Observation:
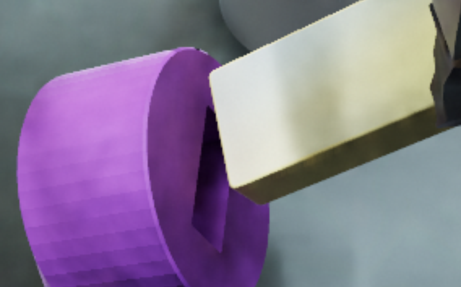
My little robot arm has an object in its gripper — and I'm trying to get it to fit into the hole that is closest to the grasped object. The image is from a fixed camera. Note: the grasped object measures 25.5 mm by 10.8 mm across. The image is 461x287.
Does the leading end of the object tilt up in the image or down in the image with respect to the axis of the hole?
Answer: down

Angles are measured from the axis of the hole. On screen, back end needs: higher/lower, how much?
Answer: Lower, 12°

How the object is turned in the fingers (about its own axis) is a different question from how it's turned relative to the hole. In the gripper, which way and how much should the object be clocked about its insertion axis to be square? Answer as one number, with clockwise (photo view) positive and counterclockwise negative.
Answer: 5°

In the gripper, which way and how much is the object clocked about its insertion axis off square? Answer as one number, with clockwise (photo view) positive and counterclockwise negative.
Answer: -5°

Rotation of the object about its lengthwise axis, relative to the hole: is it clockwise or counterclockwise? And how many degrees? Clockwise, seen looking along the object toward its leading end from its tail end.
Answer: counterclockwise, 10°

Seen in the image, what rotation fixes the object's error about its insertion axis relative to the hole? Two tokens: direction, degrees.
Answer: clockwise 10

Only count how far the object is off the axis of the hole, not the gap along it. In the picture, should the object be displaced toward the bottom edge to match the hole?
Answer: Yes

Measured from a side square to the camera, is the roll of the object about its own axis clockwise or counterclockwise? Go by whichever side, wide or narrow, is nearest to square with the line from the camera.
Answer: clockwise

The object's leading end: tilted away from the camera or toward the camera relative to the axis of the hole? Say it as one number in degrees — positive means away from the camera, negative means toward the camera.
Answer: -3

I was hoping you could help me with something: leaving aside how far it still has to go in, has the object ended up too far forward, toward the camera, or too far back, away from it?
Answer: forward

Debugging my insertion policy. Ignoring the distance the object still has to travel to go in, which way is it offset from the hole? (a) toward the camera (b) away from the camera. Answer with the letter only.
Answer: a

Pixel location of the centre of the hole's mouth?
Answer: [214, 178]

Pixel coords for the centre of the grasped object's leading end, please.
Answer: [231, 140]

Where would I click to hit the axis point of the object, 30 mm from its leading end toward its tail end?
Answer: [375, 77]

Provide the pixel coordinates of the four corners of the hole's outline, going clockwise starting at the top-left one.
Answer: [207, 103], [235, 137], [221, 254], [191, 224]

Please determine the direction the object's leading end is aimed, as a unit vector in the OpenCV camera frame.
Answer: [-0.85, 0.32, 0.41]

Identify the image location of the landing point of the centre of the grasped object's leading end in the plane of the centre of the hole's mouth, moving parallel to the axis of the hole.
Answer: [199, 146]
